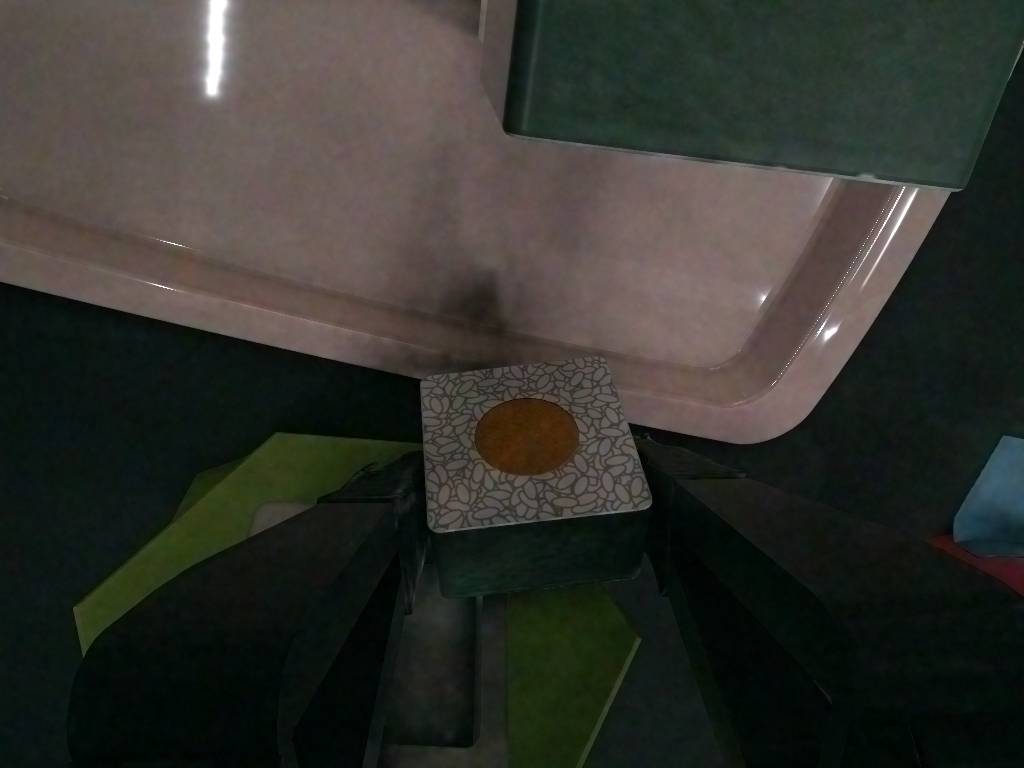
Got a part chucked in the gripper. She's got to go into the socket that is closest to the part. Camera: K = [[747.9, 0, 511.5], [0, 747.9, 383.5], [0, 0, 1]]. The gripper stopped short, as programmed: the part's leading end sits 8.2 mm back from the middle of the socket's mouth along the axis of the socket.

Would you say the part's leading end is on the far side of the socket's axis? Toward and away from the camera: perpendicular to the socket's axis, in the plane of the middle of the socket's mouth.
yes

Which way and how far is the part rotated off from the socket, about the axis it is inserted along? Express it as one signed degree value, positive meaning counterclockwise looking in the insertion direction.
+7°

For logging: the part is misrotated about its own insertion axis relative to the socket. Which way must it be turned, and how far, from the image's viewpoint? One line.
clockwise 7 degrees

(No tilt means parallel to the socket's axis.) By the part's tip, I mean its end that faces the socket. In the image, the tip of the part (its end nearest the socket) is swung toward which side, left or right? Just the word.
right

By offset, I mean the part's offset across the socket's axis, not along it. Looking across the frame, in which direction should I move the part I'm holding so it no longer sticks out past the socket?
To the left.

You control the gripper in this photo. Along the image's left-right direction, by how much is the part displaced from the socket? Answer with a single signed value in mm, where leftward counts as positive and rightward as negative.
-26.4 mm

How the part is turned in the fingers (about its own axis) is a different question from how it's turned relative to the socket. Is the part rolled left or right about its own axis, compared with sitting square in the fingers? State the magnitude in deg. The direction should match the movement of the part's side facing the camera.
right, 5 degrees

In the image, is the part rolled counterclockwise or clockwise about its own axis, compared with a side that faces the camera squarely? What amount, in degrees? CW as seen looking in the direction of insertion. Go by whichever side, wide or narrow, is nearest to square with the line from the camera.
counterclockwise, 7 degrees

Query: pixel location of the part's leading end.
x=527, y=506

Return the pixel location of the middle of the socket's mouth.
x=368, y=622

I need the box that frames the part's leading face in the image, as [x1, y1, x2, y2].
[429, 426, 643, 604]

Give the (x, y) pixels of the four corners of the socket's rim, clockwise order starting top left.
x=276, y=518, x=483, y=532, x=480, y=748, x=219, y=738

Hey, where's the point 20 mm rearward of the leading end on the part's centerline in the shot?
x=526, y=438

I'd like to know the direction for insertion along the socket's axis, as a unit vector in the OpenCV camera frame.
[-0.14, 0.71, 0.69]

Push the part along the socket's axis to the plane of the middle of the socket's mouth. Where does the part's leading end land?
x=521, y=530

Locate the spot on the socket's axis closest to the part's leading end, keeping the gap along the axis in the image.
x=368, y=598

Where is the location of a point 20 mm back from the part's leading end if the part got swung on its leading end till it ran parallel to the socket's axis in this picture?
x=544, y=439
